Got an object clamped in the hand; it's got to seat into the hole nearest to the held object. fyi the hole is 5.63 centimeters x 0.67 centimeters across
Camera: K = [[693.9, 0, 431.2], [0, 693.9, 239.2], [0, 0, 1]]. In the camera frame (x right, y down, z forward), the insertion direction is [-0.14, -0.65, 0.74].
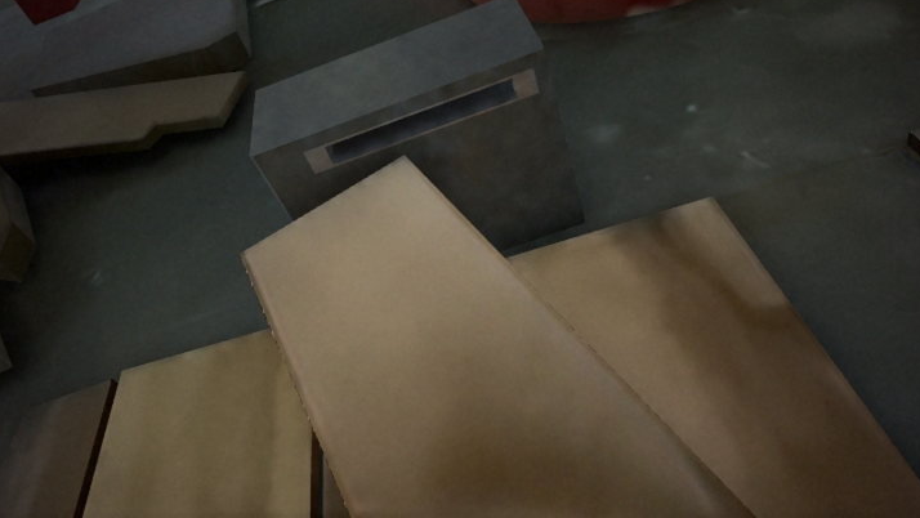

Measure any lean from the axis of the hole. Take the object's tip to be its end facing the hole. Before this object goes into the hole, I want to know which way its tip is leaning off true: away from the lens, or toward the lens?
Away from the lens

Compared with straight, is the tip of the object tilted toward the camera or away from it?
The tip is tilted 6.8° away from the camera.

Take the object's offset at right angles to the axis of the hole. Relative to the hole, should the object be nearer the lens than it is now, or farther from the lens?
Nearer

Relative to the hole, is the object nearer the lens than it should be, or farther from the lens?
Farther

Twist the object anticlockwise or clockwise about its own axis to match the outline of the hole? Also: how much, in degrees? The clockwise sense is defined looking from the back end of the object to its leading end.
clockwise, 0.5°

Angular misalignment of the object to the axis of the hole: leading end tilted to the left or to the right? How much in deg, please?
left, 17.5°

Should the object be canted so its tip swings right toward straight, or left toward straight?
Right

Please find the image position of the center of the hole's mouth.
[420, 122]

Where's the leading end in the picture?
[326, 208]

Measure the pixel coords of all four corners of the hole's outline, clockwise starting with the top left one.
[324, 147], [512, 78], [517, 98], [333, 164]

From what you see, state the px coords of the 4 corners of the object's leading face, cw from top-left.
[238, 252], [404, 154], [410, 167], [247, 264]

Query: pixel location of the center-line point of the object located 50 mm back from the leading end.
[393, 308]

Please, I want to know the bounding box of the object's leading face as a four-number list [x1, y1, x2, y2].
[238, 154, 410, 264]

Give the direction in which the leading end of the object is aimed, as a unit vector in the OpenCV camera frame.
[-0.42, -0.50, 0.76]

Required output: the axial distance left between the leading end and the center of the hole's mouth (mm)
11.3 mm

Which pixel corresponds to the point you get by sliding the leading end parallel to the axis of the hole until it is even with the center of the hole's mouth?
[325, 185]

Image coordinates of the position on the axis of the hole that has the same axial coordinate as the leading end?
[426, 144]
